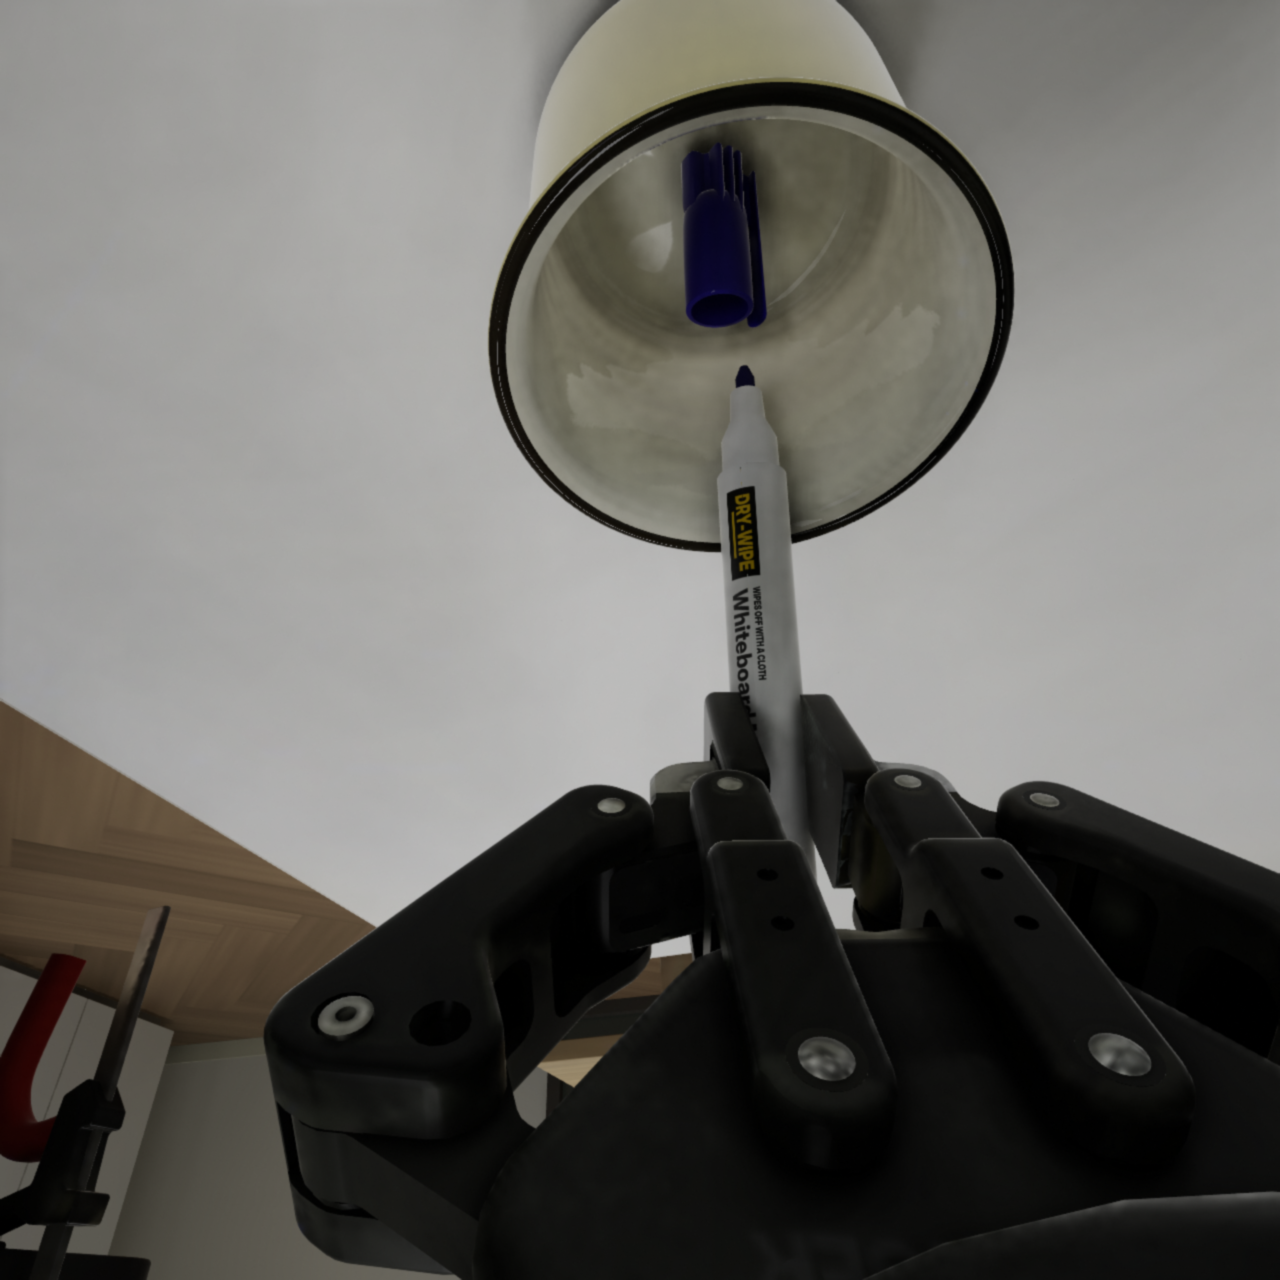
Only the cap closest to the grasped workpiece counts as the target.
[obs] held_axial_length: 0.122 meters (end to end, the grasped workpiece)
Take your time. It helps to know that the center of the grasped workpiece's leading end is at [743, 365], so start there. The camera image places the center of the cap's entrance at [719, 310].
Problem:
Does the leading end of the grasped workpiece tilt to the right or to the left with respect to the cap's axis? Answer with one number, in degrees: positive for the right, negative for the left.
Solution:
0
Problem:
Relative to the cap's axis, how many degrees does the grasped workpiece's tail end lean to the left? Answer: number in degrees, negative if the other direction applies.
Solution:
0
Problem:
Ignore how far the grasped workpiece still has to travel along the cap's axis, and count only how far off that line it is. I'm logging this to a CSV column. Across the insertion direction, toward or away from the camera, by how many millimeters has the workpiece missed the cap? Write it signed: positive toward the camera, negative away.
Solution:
-2
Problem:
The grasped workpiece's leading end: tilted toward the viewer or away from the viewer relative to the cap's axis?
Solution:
away
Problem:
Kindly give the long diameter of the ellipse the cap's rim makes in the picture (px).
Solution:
57 px
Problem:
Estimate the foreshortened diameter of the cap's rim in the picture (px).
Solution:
31 px
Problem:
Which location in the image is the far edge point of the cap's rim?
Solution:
[720, 325]
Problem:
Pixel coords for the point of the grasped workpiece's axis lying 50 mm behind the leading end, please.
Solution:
[757, 569]
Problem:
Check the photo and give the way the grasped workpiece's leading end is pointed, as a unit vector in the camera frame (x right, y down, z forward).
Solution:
[-0.02, -0.96, 0.28]
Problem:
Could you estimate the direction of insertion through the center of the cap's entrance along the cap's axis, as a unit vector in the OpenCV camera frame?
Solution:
[-0.03, -0.99, 0.17]
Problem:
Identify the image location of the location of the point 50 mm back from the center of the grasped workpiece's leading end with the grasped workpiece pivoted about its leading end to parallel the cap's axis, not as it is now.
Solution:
[755, 577]
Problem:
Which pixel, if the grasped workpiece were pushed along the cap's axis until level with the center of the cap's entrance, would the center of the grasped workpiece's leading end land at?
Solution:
[740, 313]
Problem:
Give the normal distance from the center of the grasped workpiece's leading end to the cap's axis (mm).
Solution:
5 mm
